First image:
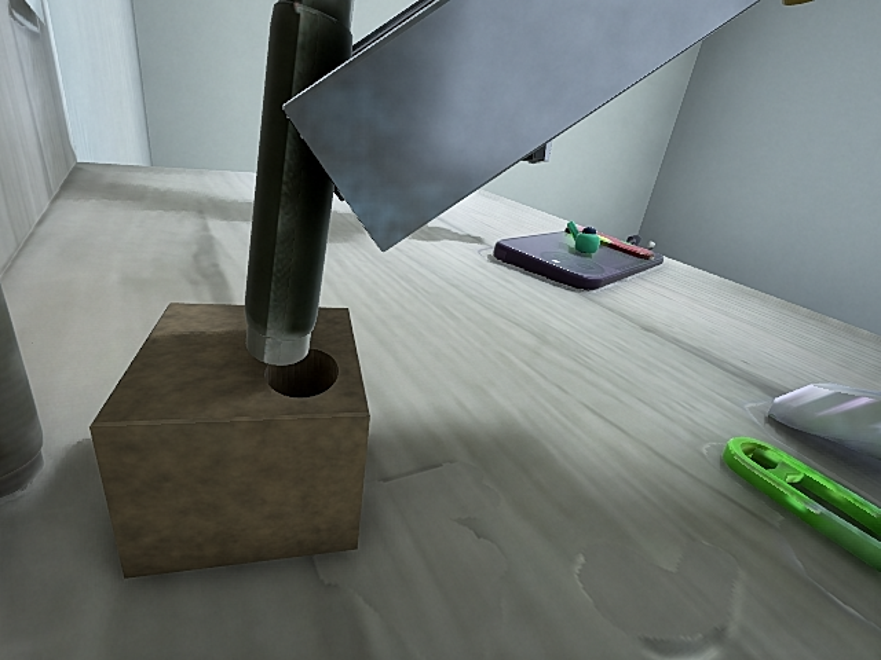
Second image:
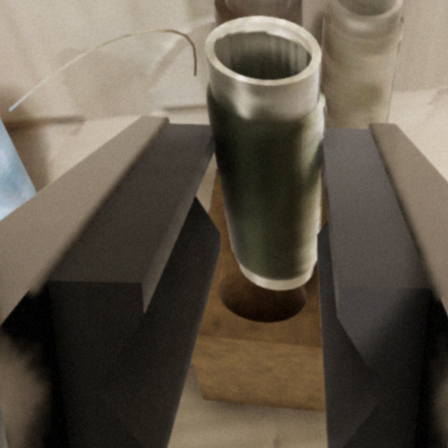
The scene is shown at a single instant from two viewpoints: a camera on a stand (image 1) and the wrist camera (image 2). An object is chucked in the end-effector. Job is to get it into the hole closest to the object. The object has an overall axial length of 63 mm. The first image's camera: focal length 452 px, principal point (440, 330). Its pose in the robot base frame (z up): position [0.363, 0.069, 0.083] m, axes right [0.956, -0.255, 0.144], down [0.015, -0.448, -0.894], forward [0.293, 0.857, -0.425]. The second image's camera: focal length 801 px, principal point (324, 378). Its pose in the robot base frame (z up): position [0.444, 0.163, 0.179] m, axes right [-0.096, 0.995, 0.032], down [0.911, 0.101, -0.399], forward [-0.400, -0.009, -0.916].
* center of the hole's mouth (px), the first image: (302, 370)
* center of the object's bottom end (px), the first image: (278, 346)
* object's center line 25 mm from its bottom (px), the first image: (293, 217)
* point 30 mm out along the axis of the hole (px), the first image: (305, 216)
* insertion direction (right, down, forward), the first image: [-0.14, 0.89, 0.42]
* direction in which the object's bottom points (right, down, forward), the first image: [-0.24, 0.89, 0.39]
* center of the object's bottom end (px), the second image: (276, 264)
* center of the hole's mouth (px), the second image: (262, 292)
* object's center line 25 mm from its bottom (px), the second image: (272, 201)
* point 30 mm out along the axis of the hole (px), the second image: (256, 205)
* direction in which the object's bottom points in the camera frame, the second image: [-0.03, 0.30, 0.95]
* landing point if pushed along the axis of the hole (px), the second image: (276, 274)
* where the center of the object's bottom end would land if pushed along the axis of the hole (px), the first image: (278, 364)

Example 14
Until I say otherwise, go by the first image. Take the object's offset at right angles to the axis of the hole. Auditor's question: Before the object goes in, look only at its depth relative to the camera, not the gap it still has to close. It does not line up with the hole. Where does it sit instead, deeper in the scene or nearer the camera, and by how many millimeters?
Deeper in the scene, 3 mm

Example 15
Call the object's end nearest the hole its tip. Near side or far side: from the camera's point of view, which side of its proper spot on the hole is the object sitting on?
Far side

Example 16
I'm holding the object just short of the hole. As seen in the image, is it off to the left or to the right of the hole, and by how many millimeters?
To the left, 5 mm

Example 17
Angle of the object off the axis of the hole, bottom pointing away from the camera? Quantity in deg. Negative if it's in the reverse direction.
0

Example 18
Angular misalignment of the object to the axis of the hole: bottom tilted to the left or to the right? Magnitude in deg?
6° left

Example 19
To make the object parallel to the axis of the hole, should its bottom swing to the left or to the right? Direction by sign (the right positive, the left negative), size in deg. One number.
6
